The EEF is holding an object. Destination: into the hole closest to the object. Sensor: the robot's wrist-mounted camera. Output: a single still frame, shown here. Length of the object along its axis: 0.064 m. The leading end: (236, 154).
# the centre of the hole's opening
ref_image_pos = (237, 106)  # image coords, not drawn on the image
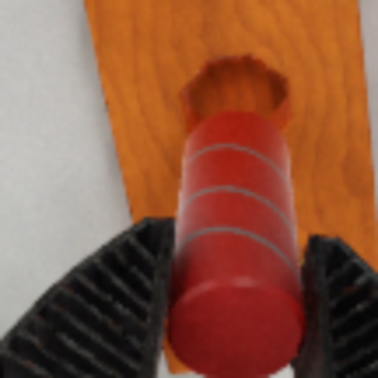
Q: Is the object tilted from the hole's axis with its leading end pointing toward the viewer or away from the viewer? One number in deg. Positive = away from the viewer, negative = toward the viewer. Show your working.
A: Leading end at (236, 154)
50 mm back along its center line: (236, 286)
If it were straight, that would be at (234, 281)
The difference has a component of 5.6 px away from the viewer
At about 4.43 px/mm, that's 5.6 / 4.43 = 1.3 mm
Its rear end leans asin(1.3 / 50) = 1° that way, so its leading end points toward the viewer
So: -1
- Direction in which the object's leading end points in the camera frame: [0.00, -0.45, 0.89]
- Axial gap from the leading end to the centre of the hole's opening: 20.9 mm
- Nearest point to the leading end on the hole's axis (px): (236, 144)
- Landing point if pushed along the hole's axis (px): (236, 116)
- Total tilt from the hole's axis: 1°
